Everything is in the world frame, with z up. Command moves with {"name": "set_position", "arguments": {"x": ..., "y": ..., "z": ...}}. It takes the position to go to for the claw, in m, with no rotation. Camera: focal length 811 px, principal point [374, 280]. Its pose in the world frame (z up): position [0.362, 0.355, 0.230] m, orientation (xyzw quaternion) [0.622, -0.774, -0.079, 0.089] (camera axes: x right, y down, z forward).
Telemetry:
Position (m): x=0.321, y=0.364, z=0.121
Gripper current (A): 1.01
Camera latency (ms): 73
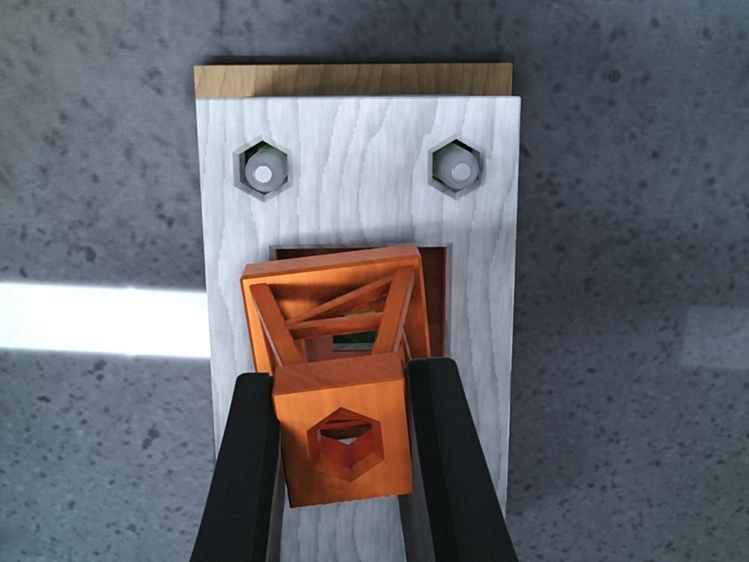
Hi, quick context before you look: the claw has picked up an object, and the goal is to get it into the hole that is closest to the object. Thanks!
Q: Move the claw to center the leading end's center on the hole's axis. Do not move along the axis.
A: {"name": "set_position", "arguments": {"x": 0.319, "y": 0.360, "z": 0.121}}
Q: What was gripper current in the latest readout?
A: 1.01 A
